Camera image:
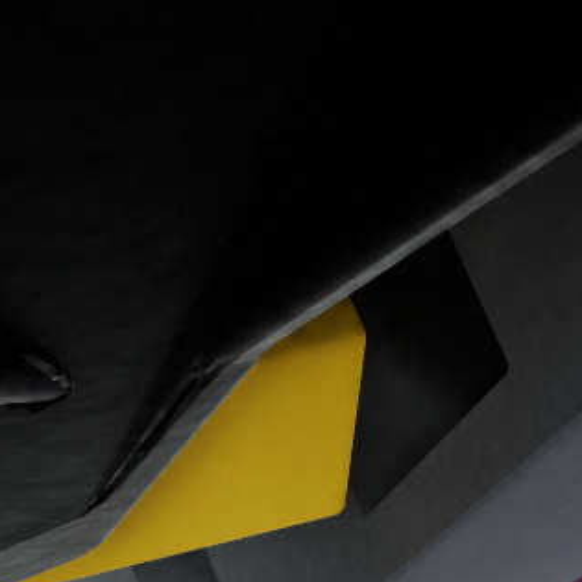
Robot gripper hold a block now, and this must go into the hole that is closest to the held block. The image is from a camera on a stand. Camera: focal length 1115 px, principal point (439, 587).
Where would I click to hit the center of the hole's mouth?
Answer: (370, 315)
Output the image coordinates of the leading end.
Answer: (312, 326)
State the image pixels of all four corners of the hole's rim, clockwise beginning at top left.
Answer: (377, 72), (511, 369), (364, 518), (263, 274)
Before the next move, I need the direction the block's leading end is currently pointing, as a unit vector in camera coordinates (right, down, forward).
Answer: [0.92, -0.25, 0.30]
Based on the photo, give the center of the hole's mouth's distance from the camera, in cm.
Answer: 10.7 cm
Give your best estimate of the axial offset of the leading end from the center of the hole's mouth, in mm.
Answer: 6.2 mm
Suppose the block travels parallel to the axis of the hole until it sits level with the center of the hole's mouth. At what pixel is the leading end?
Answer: (369, 320)
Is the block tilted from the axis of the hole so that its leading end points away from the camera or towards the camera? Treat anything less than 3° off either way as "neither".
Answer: Towards
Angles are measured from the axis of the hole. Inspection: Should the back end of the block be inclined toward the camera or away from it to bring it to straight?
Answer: The back end should be inclined 16° toward the camera.
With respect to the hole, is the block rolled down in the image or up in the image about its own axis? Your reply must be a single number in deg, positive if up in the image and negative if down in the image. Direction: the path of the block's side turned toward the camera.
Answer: 13
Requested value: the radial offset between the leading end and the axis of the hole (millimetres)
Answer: 0.5 mm
